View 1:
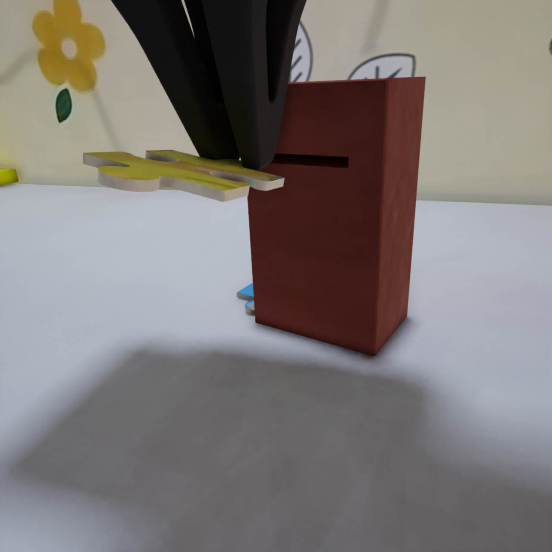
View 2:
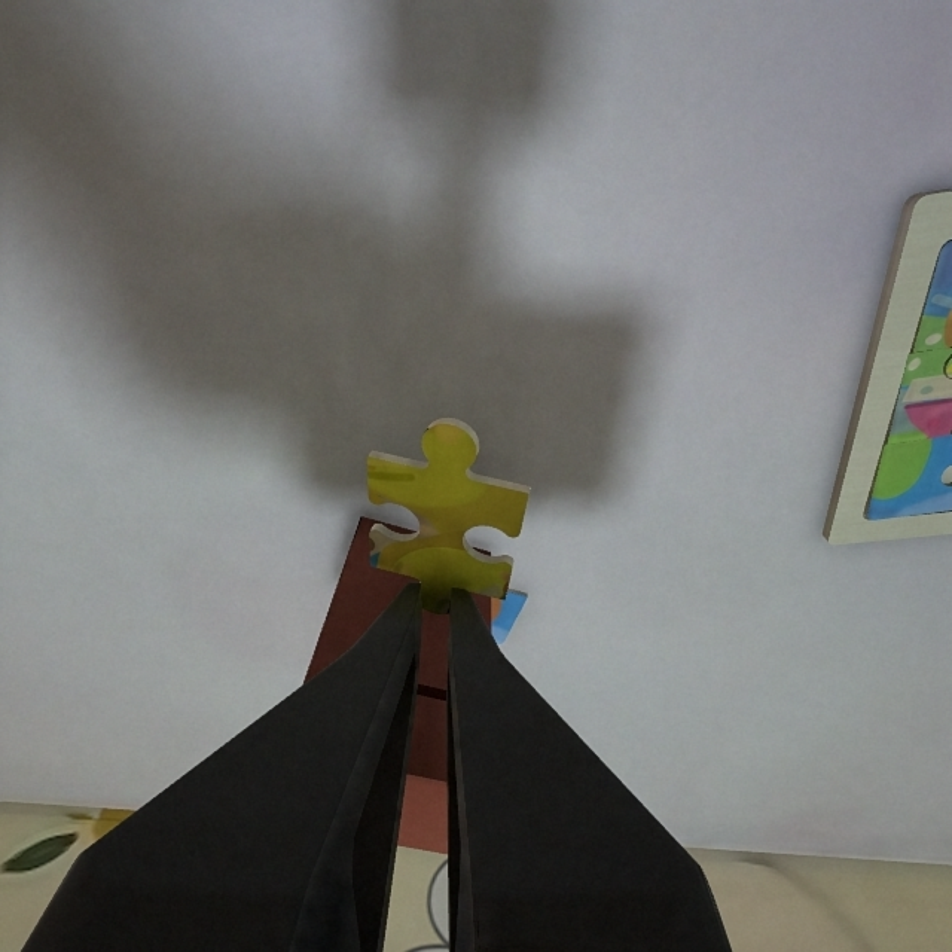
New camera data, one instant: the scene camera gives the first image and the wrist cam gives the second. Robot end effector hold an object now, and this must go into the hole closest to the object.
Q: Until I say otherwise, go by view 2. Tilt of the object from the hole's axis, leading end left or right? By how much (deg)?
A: 11 deg right
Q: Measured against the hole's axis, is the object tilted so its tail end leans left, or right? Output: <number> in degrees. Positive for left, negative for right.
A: 11
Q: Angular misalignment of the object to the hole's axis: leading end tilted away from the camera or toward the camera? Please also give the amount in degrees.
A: 9 deg away
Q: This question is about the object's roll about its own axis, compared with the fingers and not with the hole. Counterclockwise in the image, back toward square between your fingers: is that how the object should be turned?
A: Yes
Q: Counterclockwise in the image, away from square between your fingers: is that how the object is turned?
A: No
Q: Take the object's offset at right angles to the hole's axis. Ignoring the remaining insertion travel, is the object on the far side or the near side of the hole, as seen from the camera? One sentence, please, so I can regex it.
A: It is on the near side.
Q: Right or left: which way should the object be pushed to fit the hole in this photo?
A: It should be pushed to the right.
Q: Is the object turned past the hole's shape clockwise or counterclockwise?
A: clockwise
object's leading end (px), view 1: (244, 165)
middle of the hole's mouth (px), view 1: (303, 160)
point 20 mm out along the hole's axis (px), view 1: (267, 170)
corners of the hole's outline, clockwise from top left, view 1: (262, 152), (348, 157), (348, 168), (263, 162)
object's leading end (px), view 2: (435, 610)
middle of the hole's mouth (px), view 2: (409, 687)
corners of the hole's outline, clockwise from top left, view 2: (353, 668), (465, 694), (464, 705), (350, 679)
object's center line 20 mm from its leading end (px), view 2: (441, 548)
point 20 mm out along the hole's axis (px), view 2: (430, 637)
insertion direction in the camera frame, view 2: [-0.32, 0.80, 0.51]
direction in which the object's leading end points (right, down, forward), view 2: [-0.10, 0.77, 0.63]
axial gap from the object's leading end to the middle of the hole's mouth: 33.3 mm
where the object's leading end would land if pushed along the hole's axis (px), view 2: (398, 697)
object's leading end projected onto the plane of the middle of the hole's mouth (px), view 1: (309, 147)
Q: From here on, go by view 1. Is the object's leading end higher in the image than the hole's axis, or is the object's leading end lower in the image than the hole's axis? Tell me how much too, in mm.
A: 3.0 mm higher
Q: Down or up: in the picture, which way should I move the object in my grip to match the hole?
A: down
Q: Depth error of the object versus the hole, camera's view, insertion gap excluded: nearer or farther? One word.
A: nearer
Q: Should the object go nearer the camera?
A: No
